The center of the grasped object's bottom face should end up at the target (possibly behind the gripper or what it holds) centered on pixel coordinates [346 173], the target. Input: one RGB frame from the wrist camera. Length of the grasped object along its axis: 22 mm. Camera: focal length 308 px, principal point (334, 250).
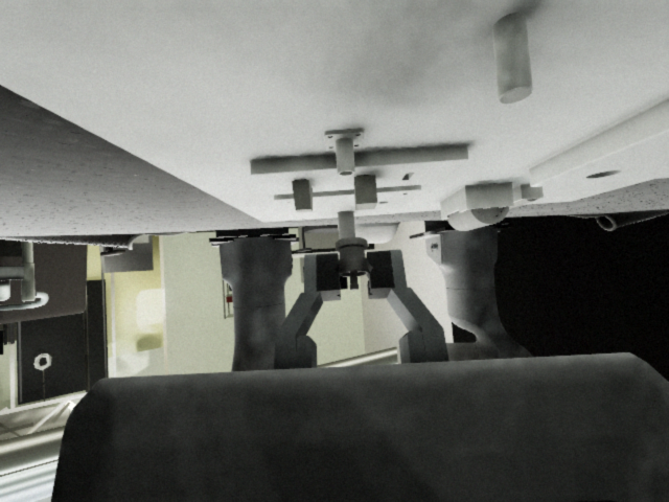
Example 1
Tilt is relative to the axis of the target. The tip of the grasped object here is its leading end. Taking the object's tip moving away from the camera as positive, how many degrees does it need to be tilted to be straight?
-14.4°
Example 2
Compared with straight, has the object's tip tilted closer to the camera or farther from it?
Farther from the camera.
